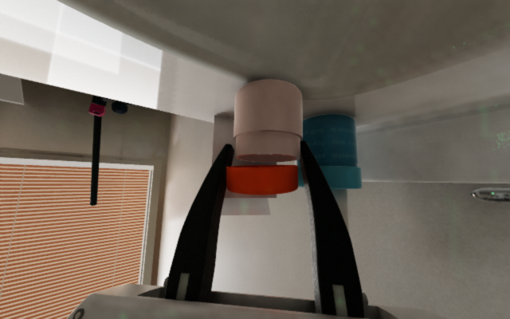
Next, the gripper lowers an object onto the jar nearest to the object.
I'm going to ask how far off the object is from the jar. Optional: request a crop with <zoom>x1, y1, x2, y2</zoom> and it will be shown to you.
<zoom>200, 100, 330, 230</zoom>
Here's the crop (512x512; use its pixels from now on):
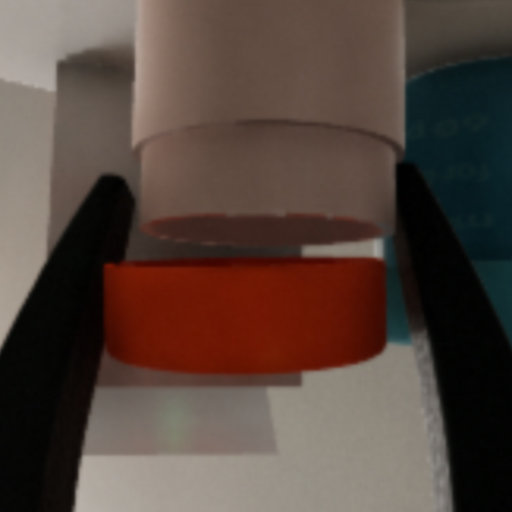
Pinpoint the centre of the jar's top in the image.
(265, 232)
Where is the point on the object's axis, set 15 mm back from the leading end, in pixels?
(244, 336)
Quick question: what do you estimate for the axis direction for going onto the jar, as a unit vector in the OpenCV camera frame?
[0.02, -0.99, 0.12]
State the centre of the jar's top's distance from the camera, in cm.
13.6 cm
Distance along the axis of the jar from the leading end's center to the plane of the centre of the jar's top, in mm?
5.8 mm
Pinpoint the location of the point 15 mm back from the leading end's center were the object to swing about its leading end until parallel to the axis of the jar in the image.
(241, 336)
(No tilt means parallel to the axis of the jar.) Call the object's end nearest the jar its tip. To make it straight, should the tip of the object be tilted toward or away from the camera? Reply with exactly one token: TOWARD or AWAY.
AWAY
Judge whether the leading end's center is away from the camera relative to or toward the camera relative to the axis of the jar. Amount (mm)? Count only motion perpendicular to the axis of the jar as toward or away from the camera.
Unclear from this view: probably between 4.0 mm toward and 16.0 mm away. A closer look or another angle would help.
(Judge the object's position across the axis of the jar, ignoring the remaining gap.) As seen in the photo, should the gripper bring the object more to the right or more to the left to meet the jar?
It should bring it more to the right.
